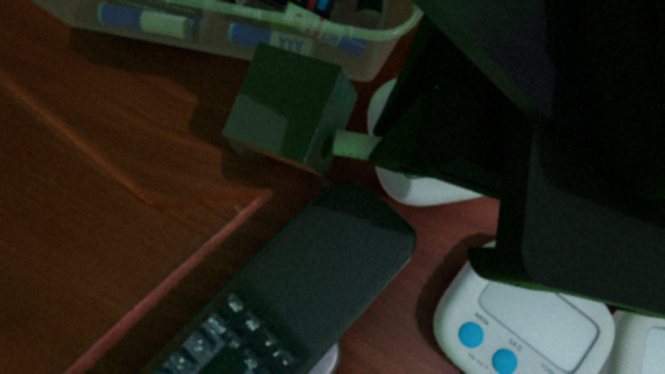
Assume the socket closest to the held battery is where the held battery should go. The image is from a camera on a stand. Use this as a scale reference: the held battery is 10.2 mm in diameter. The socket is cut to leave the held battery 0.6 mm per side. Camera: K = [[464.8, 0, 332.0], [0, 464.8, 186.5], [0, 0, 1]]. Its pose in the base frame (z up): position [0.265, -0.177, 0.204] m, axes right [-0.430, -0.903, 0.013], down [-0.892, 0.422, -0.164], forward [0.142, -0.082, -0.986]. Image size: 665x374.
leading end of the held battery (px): (334, 141)
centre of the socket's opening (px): (326, 147)
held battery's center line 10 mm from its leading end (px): (357, 145)
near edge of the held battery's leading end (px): (333, 140)
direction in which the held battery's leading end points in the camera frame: [-0.98, -0.17, 0.06]
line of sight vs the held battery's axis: 86 deg
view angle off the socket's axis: 72 deg
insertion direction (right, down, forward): [-0.90, -0.34, 0.27]
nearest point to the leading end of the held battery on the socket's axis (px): (331, 148)
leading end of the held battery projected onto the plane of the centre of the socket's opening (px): (329, 140)
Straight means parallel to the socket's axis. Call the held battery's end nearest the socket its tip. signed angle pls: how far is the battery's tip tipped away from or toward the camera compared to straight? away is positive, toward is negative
-13°
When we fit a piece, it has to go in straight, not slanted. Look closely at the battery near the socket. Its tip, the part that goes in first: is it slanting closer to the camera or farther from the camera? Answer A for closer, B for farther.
A
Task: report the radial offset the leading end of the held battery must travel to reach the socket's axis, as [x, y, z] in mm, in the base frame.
[-2.1, 2.3, -0.2]
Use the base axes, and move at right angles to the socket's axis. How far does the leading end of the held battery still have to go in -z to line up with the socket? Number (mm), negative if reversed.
0
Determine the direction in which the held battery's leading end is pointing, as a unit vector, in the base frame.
[0.58, 0.81, -0.04]
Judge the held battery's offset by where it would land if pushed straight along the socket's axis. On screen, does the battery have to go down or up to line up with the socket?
Down
